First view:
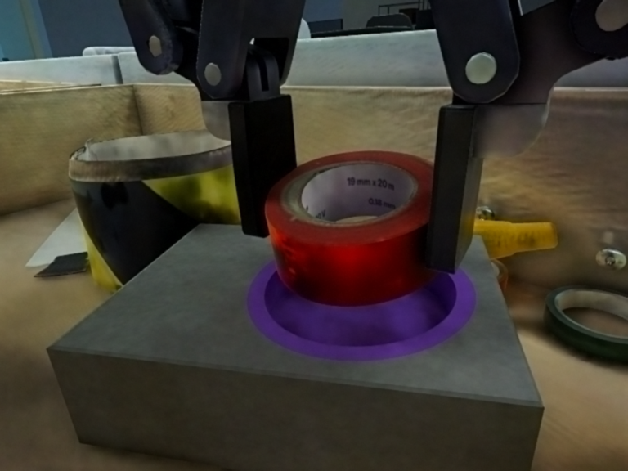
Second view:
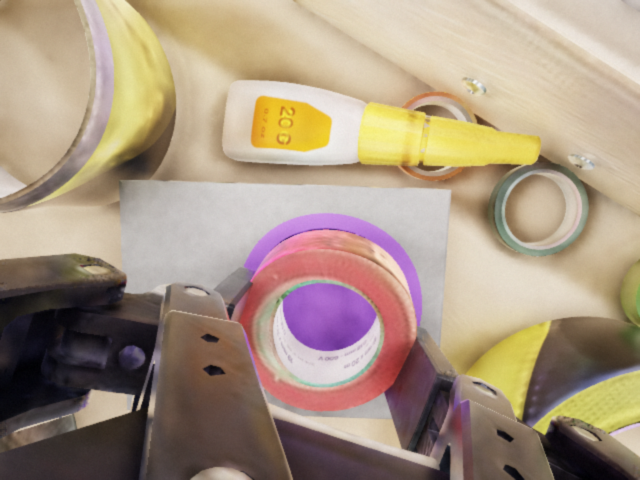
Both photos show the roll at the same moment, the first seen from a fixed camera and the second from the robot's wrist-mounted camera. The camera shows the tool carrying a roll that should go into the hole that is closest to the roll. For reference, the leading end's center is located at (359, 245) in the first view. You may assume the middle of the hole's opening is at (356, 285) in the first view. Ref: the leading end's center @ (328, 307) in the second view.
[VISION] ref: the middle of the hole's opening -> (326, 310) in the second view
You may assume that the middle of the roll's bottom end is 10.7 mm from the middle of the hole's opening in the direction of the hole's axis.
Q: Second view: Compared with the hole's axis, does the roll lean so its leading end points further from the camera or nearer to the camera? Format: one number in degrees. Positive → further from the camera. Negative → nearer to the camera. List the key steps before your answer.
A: If it were straight, the roll would be seen about 17° from end-on
It's seen about 28° from end-on
Its tail end leans 28 - 17 = 11° further from the camera, so its leading end points nearer to the camera
Answer: -11
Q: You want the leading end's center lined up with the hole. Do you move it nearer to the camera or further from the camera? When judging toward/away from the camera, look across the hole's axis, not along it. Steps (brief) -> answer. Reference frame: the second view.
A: The second view: leading end at (328, 307), hole at (326, 310)
The first view: leading end at (359, 245), hole at (356, 285)
Let g be the gap along the axis, d the offset away from the second view's camera, and s the offset to the right in the second view
s ≈ 0.7 mm
In the second view it looks -0.8 mm out along the axis: 0.3 g + 0.95 d - 0.01 s = -0.8
In the first view it looks 11.3 mm out along the axis: 0.87 g - 0.5 d - 0.04 s = 11.3
Solving: g = 10.6 mm, d = -4.2 mm
Answer: further
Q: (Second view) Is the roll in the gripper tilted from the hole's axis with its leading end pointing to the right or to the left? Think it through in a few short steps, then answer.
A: Leading end at (328, 307)
10 mm back along its center line: (326, 323)
If it were straight, that would be at (328, 317)
The difference has a component of 2.4 px to the left
At about 3.41 px/mm, that's 2.4 / 3.41 = 0.7 mm
Its tail end leans asin(0.7 / 10) = 4° that way, so its leading end points to the right
Answer: right
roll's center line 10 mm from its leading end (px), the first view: (356, 215)
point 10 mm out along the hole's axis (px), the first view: (356, 253)
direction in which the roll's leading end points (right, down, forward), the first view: [0.14, 0.83, 0.54]
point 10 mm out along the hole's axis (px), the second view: (326, 319)
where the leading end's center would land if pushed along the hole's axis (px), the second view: (328, 298)
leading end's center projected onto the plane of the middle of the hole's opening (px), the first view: (359, 278)
